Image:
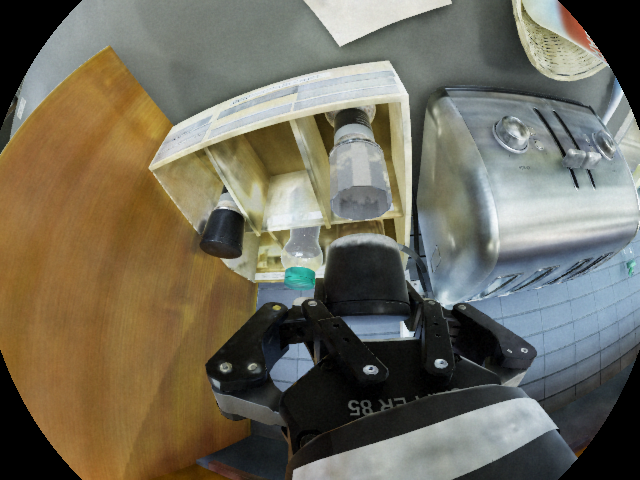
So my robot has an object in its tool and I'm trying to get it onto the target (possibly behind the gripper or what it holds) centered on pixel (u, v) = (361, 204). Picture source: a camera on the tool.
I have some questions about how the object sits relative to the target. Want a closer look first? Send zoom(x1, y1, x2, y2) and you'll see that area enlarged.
zoom(240, 160, 450, 370)
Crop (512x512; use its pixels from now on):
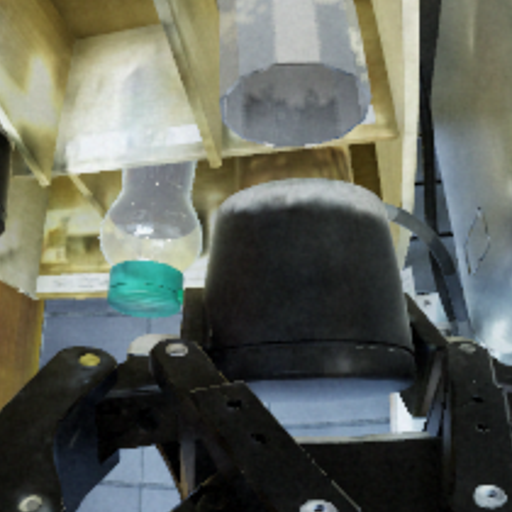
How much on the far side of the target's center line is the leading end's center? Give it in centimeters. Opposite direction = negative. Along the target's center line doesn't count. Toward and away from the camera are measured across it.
+0.21
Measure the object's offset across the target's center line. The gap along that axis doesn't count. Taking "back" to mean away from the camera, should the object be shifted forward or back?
forward
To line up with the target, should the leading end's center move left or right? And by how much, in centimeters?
right, 0.06 cm
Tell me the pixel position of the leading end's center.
x=300, y=216
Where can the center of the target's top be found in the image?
x=295, y=109
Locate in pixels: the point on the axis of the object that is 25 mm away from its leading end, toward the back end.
x=302, y=298
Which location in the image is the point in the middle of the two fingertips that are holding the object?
x=293, y=316
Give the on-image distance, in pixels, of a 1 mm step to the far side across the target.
1.8
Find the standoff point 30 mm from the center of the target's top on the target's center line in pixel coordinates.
x=301, y=193
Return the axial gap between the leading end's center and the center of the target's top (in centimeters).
3.63 cm
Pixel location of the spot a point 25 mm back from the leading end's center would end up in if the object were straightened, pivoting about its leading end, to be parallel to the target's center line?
x=304, y=298
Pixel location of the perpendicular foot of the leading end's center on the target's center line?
x=302, y=213
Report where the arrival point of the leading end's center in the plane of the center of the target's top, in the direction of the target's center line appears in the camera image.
x=293, y=113
